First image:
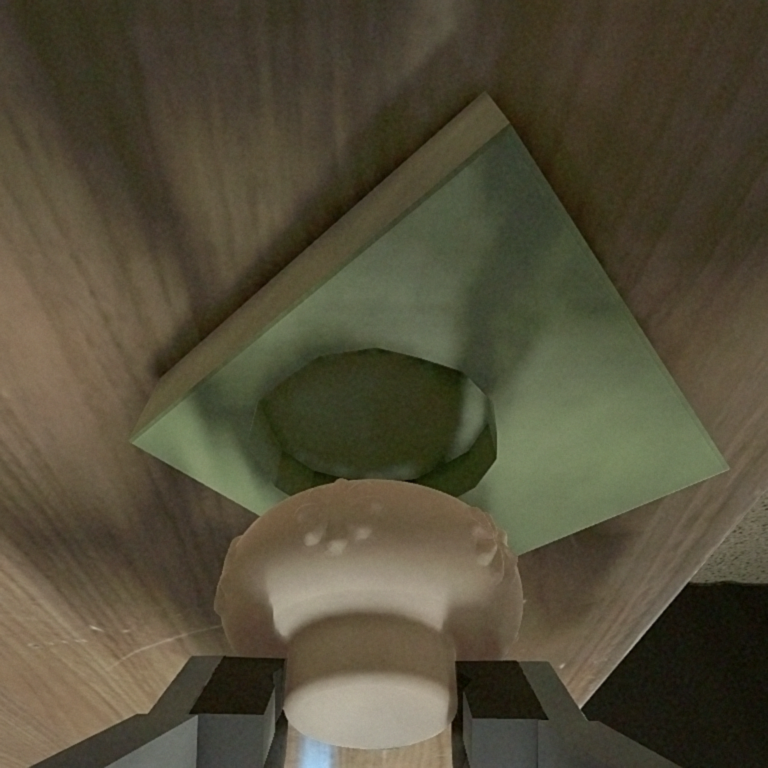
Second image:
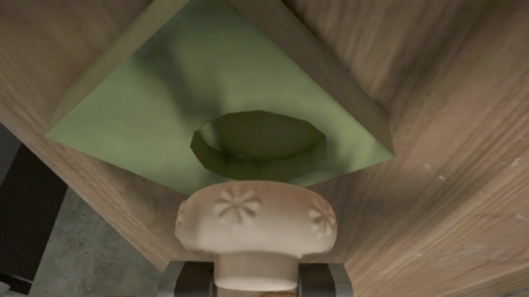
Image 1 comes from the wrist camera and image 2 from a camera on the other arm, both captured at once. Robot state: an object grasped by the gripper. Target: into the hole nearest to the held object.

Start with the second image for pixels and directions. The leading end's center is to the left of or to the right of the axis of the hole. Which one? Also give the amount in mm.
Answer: Right, 0.2 mm
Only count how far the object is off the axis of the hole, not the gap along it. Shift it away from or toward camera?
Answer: Away
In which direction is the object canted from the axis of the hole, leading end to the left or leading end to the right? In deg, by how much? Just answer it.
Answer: 0°
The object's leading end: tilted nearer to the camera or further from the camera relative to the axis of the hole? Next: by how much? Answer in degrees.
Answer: Nearer, 4°
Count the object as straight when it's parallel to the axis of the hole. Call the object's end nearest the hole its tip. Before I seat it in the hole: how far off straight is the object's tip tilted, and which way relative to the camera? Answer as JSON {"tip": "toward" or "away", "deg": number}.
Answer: {"tip": "toward", "deg": 4}
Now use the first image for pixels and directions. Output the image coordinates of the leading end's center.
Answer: (372, 558)
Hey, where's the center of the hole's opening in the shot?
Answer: (375, 448)
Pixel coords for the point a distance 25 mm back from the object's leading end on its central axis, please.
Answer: (370, 703)
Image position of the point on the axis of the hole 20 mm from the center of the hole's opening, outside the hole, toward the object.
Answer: (375, 528)
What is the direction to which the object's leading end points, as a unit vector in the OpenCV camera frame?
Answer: [-0.01, -0.59, 0.81]
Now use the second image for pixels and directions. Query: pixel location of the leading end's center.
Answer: (258, 203)
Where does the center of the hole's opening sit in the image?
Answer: (260, 153)
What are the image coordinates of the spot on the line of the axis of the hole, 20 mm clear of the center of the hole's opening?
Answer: (258, 200)
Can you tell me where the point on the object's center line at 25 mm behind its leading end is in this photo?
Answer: (255, 280)
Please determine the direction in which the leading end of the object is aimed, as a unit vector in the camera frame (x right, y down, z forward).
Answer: [0.03, -0.89, 0.46]
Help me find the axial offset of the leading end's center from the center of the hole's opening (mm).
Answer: 23.1 mm
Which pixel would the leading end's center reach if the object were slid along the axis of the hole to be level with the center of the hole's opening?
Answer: (260, 146)
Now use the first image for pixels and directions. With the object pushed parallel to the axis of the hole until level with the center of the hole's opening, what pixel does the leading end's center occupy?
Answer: (373, 463)
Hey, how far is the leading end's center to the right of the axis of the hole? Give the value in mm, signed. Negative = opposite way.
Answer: -0.3
